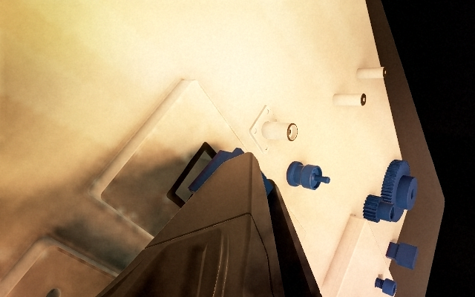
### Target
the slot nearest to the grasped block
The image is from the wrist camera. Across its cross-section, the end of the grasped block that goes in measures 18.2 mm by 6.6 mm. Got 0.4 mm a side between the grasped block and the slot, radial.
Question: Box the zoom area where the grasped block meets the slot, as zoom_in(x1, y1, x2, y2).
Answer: zoom_in(150, 110, 260, 220)
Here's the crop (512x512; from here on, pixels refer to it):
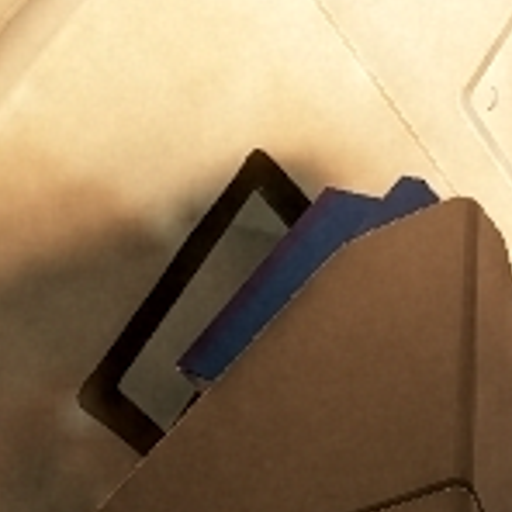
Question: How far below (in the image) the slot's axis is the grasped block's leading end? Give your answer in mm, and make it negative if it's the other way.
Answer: -1.9
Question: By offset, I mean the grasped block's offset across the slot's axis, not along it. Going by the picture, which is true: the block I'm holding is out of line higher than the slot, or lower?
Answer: higher
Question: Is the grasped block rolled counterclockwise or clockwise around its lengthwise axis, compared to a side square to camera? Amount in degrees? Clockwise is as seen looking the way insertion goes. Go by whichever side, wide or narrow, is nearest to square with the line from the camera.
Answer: 25.3 deg clockwise
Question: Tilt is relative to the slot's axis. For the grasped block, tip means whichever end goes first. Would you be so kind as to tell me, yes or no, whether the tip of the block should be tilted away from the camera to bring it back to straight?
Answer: No
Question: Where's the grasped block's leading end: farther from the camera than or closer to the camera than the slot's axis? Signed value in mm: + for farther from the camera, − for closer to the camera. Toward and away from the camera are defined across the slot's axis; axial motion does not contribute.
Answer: 1.7
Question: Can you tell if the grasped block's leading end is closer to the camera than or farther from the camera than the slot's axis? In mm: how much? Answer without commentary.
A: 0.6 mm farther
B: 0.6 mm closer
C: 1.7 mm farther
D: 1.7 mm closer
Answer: C
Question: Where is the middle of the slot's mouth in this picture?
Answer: (216, 309)
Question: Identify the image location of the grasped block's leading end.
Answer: (277, 301)
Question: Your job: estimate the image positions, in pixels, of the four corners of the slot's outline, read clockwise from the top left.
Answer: (257, 183), (306, 241), (173, 440), (114, 387)
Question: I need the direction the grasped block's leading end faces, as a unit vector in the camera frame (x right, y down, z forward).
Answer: [-0.62, -0.12, 0.78]
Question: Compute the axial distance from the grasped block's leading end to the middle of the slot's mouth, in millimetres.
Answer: 4.6
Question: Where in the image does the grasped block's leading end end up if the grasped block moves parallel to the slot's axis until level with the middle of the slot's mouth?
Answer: (238, 291)
